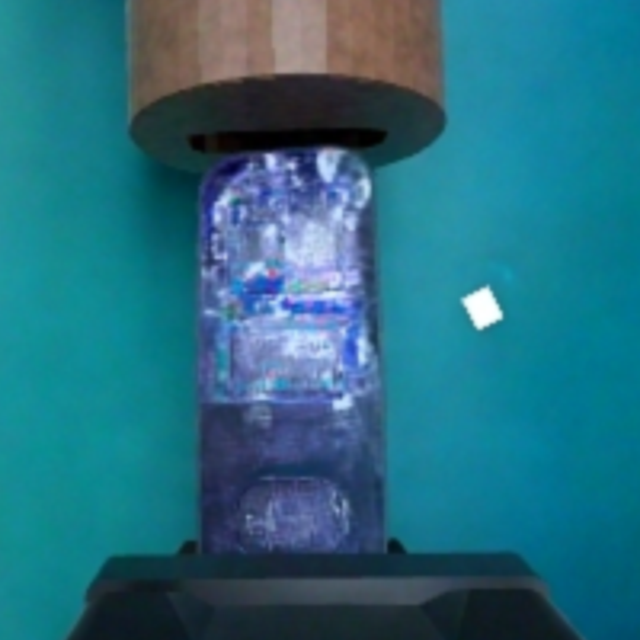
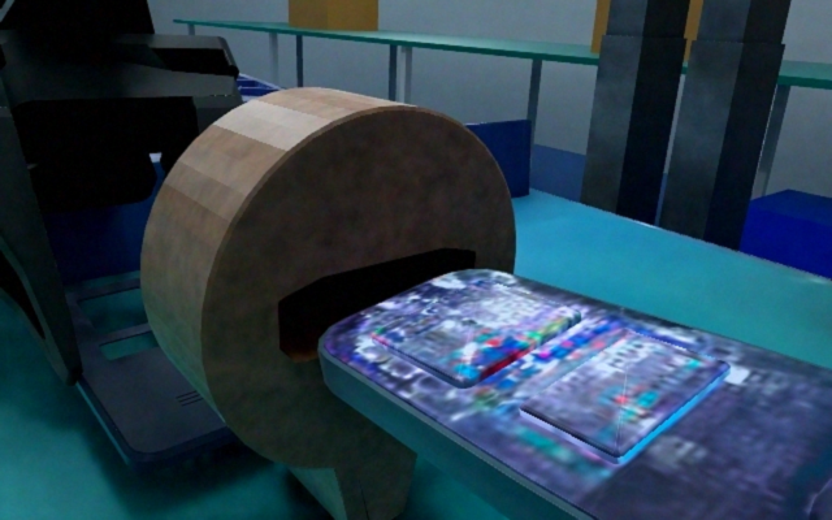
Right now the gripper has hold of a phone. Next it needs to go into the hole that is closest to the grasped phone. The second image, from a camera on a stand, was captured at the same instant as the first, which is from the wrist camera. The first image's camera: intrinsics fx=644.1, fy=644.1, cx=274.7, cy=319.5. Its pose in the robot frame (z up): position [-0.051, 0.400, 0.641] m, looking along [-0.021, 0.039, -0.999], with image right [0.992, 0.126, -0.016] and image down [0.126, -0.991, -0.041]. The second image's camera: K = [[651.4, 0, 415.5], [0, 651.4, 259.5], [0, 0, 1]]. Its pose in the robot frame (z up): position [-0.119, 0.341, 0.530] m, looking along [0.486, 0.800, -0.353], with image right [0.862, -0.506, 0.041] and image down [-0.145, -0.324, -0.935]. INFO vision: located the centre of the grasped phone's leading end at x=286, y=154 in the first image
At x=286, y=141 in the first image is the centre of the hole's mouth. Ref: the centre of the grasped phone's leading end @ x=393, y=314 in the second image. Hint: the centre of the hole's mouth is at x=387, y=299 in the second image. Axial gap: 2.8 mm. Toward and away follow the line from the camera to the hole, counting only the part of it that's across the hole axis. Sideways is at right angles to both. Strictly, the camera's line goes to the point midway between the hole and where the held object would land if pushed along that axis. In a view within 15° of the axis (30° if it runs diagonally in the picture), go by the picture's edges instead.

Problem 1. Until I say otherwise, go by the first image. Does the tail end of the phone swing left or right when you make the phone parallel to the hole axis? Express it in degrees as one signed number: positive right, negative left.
0
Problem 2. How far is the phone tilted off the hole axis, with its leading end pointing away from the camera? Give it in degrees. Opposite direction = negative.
+6
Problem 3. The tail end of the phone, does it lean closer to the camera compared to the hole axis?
yes
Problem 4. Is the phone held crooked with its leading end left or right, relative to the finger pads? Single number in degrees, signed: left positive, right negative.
0
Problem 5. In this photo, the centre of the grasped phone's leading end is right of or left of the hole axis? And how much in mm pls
0.3 mm left
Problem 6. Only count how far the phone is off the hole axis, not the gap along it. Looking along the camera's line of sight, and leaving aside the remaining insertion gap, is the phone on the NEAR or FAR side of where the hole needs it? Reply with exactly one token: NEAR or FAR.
FAR
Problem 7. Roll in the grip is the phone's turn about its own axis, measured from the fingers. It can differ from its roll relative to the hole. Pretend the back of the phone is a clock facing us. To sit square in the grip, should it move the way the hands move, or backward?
It should move the way the hands move, 9°.
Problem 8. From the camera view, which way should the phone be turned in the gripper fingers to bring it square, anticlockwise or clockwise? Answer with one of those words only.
clockwise
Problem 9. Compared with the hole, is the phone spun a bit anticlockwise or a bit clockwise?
anticlockwise
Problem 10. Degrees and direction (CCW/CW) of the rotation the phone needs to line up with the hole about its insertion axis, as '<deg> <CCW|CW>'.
8 CW
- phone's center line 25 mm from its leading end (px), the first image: x=287, y=244
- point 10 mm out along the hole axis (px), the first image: x=287, y=178
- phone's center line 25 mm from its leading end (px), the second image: x=474, y=350
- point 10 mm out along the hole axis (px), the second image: x=416, y=316
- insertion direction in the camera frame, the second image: [-0.63, -0.30, 0.72]
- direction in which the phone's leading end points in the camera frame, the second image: [-0.62, -0.21, 0.75]
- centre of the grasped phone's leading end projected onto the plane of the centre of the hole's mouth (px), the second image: x=386, y=309
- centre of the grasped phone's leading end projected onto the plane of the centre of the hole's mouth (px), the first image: x=285, y=143
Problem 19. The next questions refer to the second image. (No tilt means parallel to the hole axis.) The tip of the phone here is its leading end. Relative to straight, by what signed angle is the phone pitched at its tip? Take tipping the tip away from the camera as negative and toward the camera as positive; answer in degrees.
-4°
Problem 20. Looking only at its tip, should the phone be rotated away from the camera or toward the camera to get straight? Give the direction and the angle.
Toward the camera, 4°
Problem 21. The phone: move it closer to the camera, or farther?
Closer
